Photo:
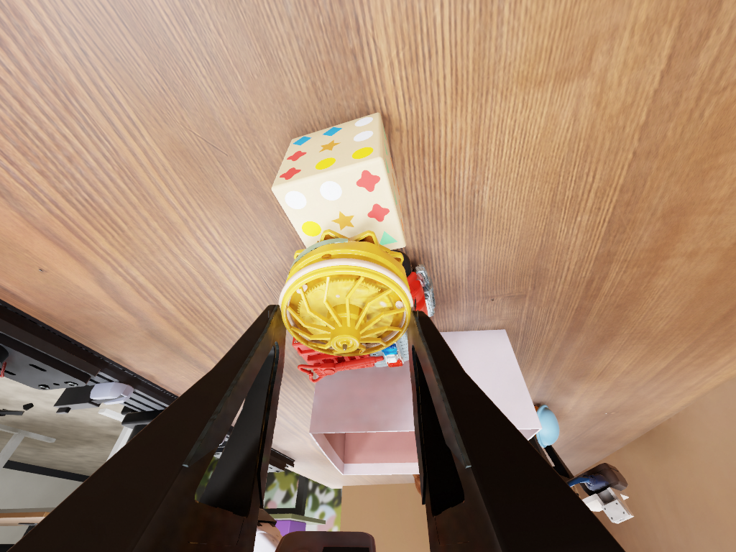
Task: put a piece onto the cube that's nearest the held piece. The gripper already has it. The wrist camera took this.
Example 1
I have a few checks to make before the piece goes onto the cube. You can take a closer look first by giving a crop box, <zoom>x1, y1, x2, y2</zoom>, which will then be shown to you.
<zoom>170, 110, 490, 430</zoom>
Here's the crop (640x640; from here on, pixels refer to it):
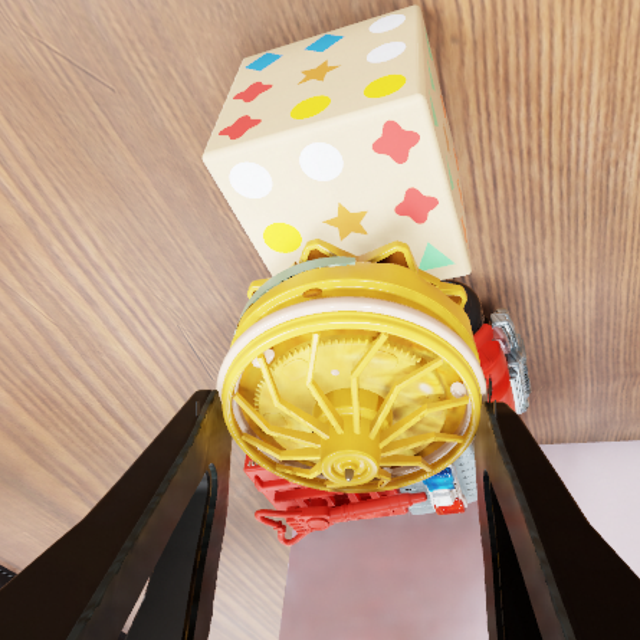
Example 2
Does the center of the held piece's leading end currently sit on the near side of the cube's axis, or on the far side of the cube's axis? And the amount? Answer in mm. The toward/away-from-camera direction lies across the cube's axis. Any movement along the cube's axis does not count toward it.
Far side, 11 mm
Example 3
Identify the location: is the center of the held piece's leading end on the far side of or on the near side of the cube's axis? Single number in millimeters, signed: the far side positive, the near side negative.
11
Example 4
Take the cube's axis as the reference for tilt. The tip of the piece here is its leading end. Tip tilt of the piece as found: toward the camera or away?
As found, the tip is tilted 6° away from the camera.
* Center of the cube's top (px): (348, 222)
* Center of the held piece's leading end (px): (358, 332)
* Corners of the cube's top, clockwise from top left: (198, 158), (424, 93), (473, 276), (293, 315)
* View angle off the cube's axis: 37°
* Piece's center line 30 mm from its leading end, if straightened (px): (351, 451)
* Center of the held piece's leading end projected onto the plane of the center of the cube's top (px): (362, 260)
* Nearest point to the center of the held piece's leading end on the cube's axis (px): (342, 294)
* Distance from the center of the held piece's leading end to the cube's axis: 12 mm
